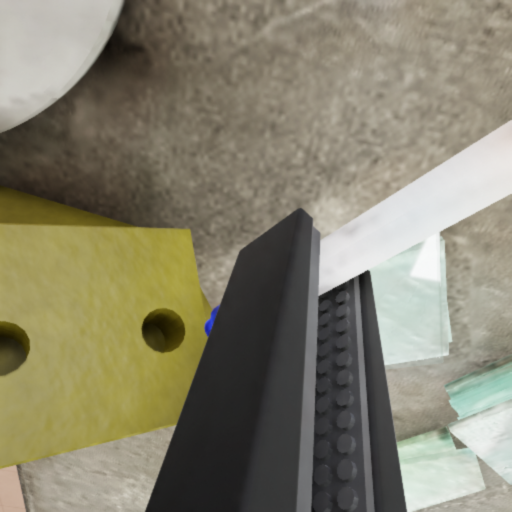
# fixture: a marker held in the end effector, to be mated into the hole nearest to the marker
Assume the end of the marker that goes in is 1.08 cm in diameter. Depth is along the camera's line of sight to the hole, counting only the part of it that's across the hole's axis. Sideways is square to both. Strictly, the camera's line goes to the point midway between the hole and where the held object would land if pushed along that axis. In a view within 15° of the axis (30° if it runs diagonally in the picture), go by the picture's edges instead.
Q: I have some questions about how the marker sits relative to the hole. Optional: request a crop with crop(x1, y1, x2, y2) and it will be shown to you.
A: crop(110, 250, 270, 410)
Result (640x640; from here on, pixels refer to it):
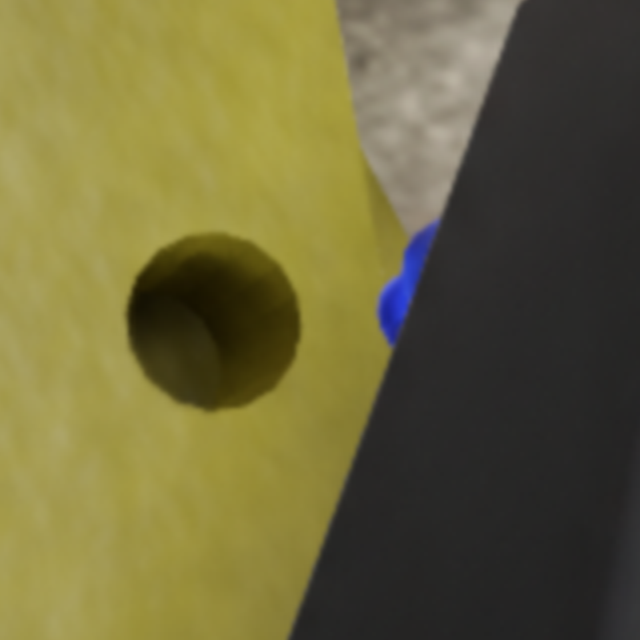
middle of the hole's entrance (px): (216, 319)
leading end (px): (414, 320)
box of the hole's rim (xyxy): [125, 232, 302, 411]
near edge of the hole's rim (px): (137, 365)
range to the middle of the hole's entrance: 13.4 cm
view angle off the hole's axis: 22°
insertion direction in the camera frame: [-0.50, 0.37, 0.78]
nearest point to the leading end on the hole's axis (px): (305, 258)
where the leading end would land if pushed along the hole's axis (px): (313, 373)
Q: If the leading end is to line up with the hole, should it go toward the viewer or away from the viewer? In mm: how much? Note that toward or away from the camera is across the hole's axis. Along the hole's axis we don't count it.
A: toward, 4.8 mm
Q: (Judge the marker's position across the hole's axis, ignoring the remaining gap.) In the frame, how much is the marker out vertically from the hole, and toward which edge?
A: 7.8 mm, toward the bottom edge
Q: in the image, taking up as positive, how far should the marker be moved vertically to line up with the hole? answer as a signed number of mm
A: +7.8 mm
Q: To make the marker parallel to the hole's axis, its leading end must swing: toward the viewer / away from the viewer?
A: away
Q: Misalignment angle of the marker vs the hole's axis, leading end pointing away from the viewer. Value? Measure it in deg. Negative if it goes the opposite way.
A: -18
